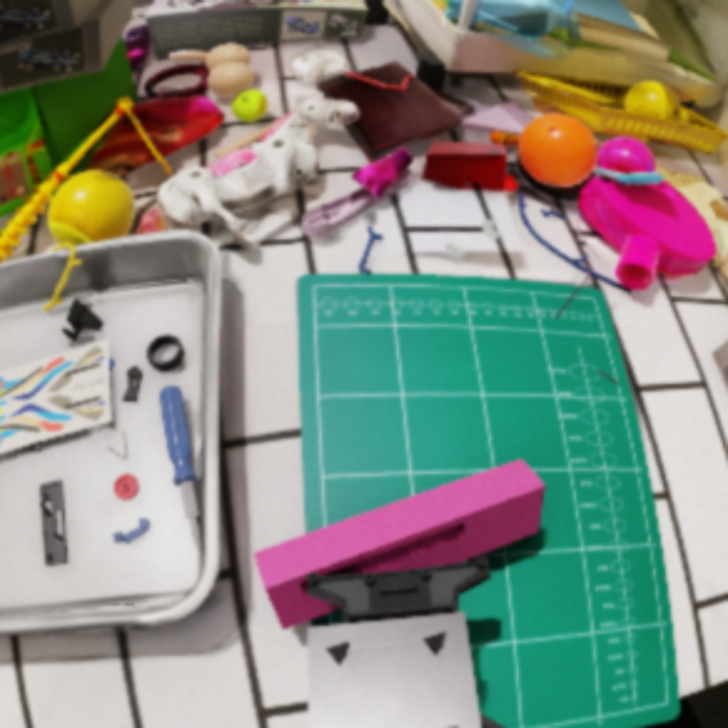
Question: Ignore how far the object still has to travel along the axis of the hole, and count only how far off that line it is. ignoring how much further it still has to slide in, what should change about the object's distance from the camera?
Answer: make it farther
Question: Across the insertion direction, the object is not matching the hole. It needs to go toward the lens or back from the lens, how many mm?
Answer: Back from the lens, 9.5 mm.
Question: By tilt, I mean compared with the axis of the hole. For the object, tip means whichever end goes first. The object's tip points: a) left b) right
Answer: b
